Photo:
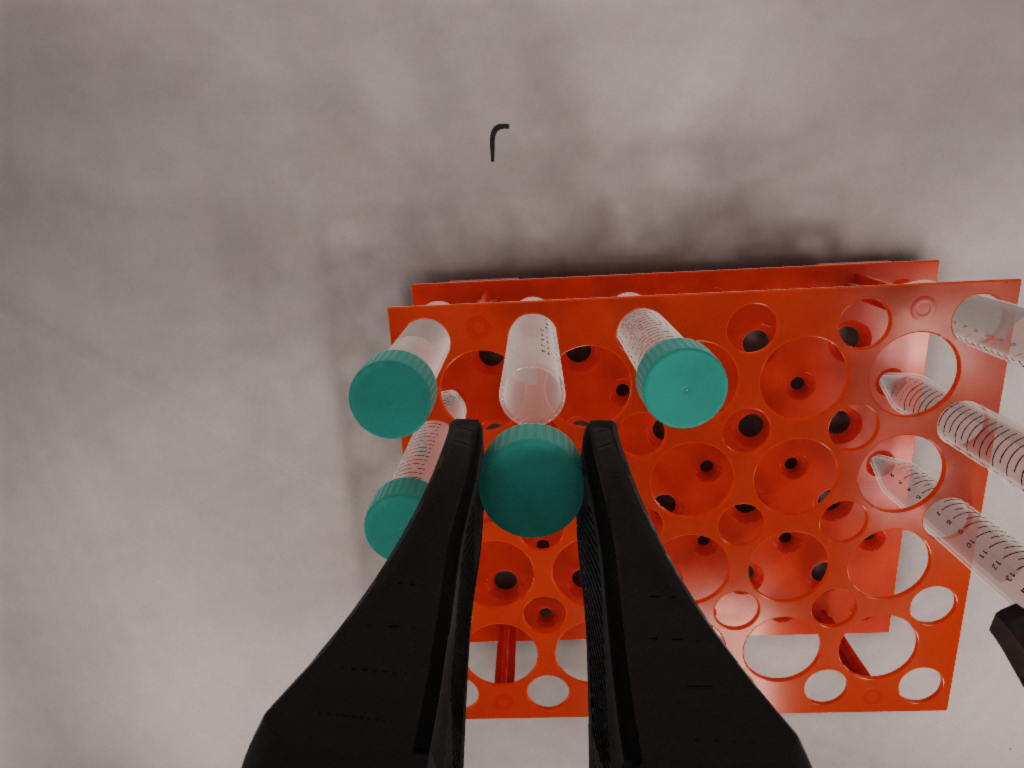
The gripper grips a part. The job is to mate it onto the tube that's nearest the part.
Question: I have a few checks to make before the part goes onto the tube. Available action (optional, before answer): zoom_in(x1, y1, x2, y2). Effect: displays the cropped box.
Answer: zoom_in(380, 330, 620, 570)
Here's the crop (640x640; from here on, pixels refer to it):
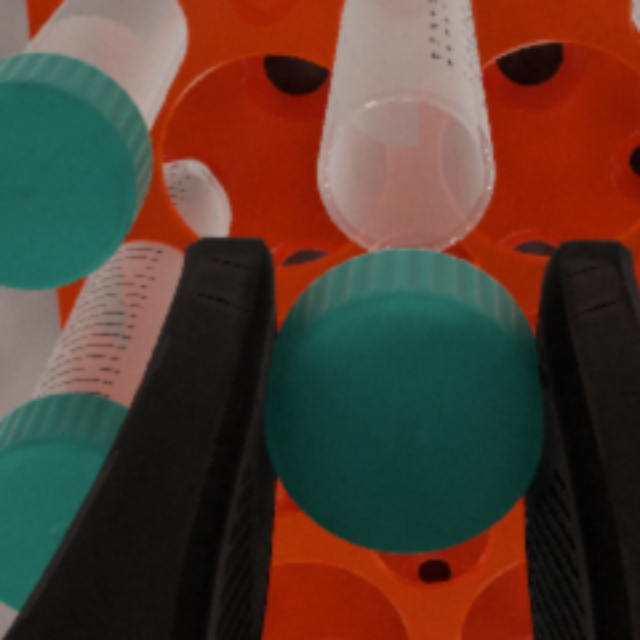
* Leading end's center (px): [405, 375]
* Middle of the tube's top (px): [406, 174]
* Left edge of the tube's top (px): [316, 173]
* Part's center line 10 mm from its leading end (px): [404, 425]
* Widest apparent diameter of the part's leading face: 271 px
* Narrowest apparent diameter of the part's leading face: 252 px
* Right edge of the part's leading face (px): [541, 377]
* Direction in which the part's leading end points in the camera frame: [0.04, -0.24, 0.97]
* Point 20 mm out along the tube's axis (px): [405, 249]
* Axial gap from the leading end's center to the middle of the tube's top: 0.0292 m
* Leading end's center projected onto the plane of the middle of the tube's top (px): [406, 246]
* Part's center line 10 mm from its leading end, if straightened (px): [405, 432]
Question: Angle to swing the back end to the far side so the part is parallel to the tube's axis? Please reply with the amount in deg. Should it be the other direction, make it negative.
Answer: 3
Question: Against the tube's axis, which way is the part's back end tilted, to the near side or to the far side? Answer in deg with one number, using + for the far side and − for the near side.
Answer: -3
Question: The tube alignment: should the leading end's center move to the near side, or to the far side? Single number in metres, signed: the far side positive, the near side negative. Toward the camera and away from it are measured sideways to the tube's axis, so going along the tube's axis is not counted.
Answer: -0.0072
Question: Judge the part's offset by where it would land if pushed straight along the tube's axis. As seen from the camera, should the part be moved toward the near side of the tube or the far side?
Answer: near
